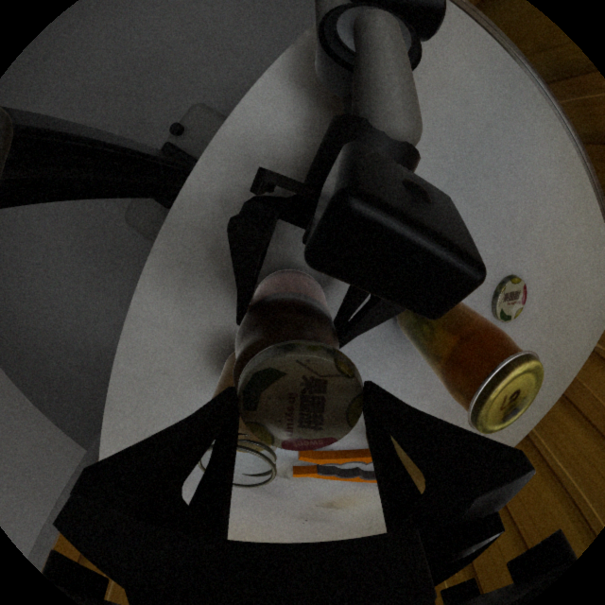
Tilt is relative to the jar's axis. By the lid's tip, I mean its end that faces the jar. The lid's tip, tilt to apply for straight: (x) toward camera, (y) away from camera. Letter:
x
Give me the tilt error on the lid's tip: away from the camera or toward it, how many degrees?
Away from the camera, 7°
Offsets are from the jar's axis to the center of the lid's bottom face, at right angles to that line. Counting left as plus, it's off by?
-7.3 mm
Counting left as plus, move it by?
7.3 mm
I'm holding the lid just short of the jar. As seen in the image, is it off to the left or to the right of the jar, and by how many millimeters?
To the right, 7.3 mm
